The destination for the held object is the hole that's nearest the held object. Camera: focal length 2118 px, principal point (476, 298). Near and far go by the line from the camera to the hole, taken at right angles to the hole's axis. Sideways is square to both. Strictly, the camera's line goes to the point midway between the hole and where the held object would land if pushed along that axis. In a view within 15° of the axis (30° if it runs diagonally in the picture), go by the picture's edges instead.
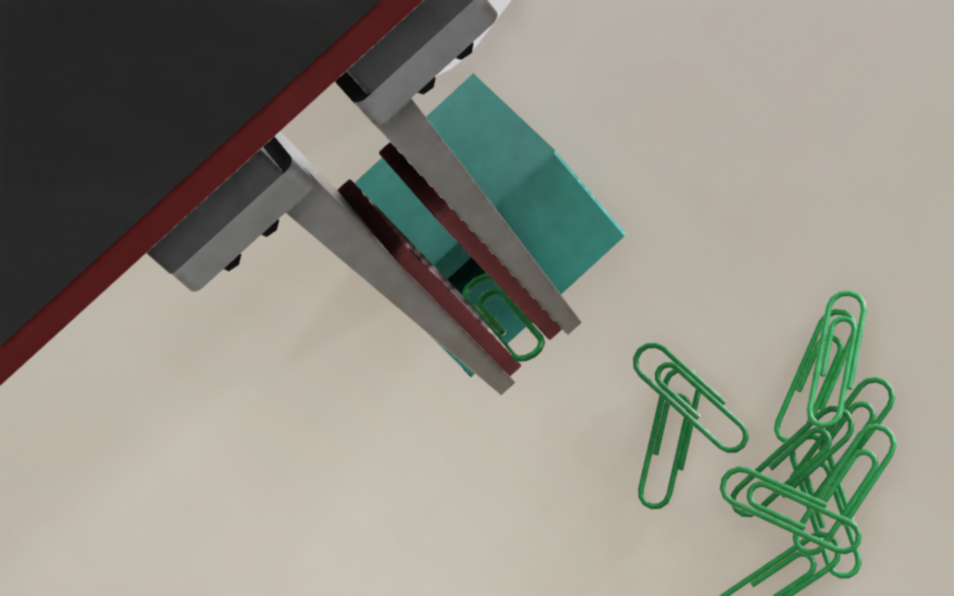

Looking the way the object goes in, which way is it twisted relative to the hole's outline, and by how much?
Clockwise, 10°

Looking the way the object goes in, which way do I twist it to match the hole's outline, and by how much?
Counterclockwise, 10°

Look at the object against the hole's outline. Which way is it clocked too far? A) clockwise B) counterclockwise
A

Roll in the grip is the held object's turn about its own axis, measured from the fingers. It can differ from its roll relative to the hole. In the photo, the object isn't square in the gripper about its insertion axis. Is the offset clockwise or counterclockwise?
Clockwise

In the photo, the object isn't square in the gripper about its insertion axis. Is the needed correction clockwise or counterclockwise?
Counterclockwise

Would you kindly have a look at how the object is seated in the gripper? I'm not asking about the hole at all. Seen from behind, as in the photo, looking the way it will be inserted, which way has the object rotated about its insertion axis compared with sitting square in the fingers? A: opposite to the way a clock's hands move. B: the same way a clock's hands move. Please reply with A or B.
B

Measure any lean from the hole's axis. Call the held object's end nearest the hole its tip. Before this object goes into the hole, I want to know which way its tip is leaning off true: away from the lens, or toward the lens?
Away from the lens

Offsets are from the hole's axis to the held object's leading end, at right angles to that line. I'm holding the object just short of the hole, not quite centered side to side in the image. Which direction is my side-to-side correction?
Leftward.

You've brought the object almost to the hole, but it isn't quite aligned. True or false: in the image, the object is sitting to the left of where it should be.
False

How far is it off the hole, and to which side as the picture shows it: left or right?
2 mm to the right
